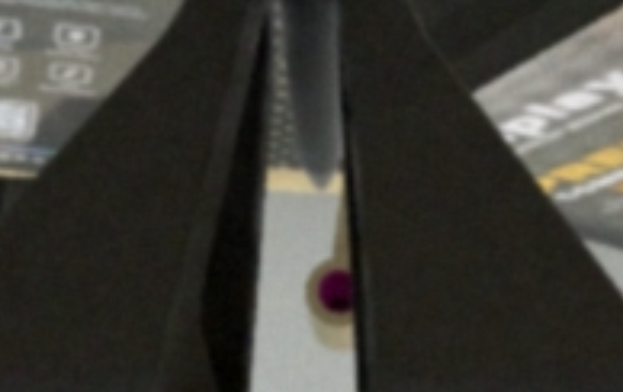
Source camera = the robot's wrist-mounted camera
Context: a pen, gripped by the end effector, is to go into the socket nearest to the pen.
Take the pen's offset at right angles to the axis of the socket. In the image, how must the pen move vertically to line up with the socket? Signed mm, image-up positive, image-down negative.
+2.4 mm
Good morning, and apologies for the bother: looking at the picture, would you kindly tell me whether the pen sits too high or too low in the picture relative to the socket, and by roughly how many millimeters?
Too low, by 2.4 mm
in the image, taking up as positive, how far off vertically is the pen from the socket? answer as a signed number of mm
-2.4 mm
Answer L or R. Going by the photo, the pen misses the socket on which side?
L
